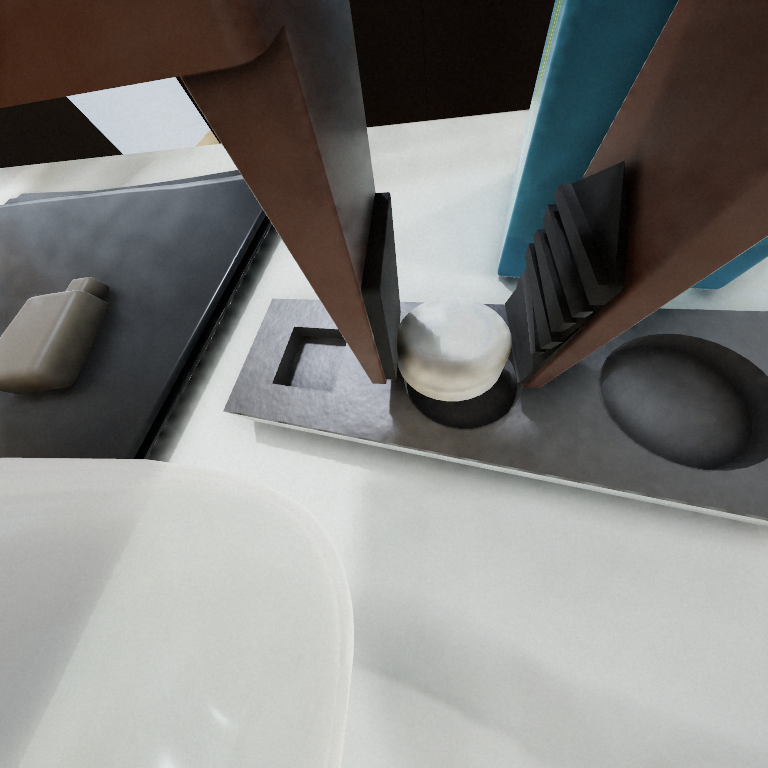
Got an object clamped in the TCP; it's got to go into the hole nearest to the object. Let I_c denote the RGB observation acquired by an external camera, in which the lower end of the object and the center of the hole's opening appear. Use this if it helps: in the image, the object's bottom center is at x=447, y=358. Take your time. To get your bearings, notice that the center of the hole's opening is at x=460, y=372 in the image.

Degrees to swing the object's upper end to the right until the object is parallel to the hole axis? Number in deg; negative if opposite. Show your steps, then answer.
Bottom at x=447, y=358
10 mm back along its center line: x=451, y=336
If it were straight, that would be at x=448, y=342
The difference has a component of 2.7 px to the right
At about 3.67 px/mm, that's 2.7 / 3.67 = 0.7 mm
Its upper end leans asin(0.7 / 10) = 4° that way, so its bottom points to the left
Final answer: -4
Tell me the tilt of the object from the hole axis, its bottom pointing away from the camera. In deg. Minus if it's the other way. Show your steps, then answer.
If it were straight, the object would be seen about 27° from end-on
It's seen about 40° from end-on
Its upper end leans 40 - 27 = 13° further from the camera, so its bottom points nearer to the camera
Final answer: -13
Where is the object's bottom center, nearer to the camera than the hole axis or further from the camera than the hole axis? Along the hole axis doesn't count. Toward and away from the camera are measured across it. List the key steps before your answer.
Bottom at x=447, y=358, hole at x=460, y=372
Gap along the axis ≈ 3.9 mm
Pushed straight in, it lands at x=447, y=364
Its miss has a component of 7.0 px further from the camera
Scale that way ≈ 2.78 px/mm
Offset = 7.0 / 2.78 = 2.5 mm
Final answer: further
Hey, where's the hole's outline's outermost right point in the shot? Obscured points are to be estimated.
x=524, y=376
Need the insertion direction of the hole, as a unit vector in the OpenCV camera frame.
[0.22, 0.36, 0.91]
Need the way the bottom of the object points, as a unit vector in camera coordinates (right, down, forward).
[0.11, 0.56, 0.82]
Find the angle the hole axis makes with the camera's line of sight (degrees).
24
